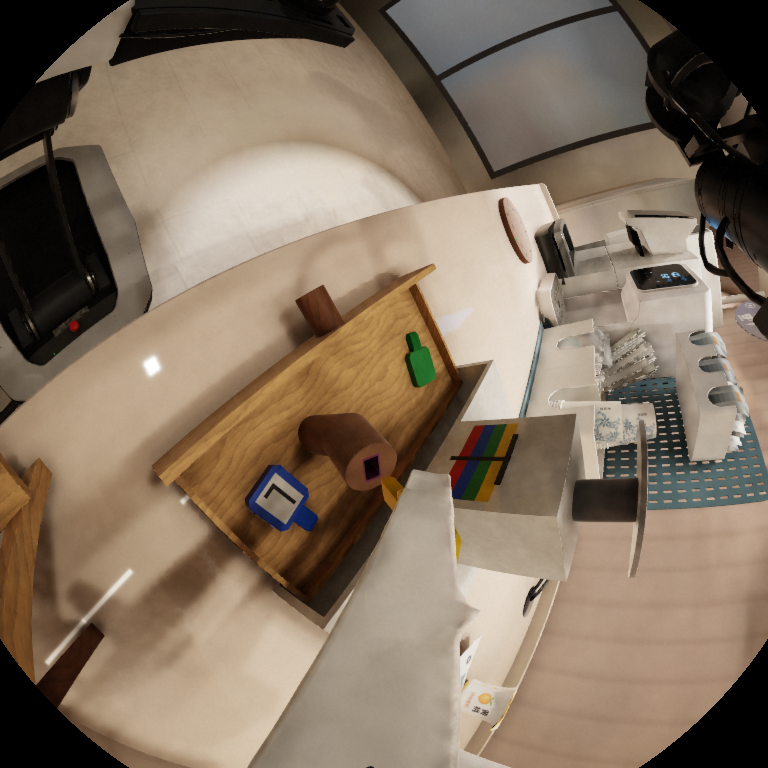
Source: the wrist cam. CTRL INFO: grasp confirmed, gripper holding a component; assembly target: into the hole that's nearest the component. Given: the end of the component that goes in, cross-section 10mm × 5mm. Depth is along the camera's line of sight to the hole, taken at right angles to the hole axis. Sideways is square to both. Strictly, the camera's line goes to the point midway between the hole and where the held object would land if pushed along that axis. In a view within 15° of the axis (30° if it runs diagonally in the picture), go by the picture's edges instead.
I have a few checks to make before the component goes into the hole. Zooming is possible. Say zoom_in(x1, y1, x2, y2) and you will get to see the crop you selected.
zoom_in(330, 410, 430, 510)
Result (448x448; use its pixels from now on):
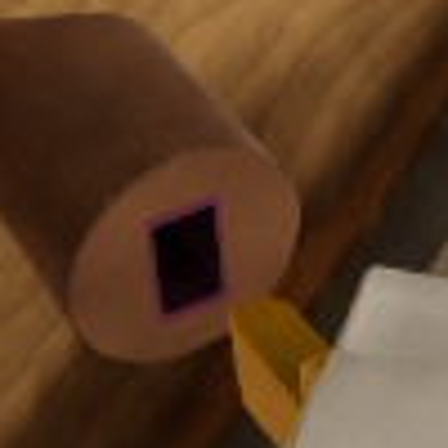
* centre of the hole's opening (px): (188, 261)
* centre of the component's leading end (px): (248, 333)
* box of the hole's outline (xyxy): [151, 203, 222, 316]
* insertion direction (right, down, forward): [-0.50, -0.40, 0.77]
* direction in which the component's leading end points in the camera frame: [-0.50, -0.39, 0.78]
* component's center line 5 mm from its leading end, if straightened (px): (280, 371)
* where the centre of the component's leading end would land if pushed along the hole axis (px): (157, 222)
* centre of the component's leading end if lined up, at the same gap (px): (278, 370)
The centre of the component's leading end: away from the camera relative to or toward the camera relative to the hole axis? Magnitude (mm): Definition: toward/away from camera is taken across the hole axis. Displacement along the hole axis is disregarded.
toward, 7 mm
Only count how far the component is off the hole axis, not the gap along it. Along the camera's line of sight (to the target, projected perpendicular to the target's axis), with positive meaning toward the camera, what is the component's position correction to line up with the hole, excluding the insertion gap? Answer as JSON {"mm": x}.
{"mm": -7}
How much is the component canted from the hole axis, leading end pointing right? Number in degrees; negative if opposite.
0
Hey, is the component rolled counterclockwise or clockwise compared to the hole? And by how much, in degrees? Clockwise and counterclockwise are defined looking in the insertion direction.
counterclockwise, 2°
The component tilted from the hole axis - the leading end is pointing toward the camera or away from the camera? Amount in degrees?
away, 1°
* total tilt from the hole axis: 1°
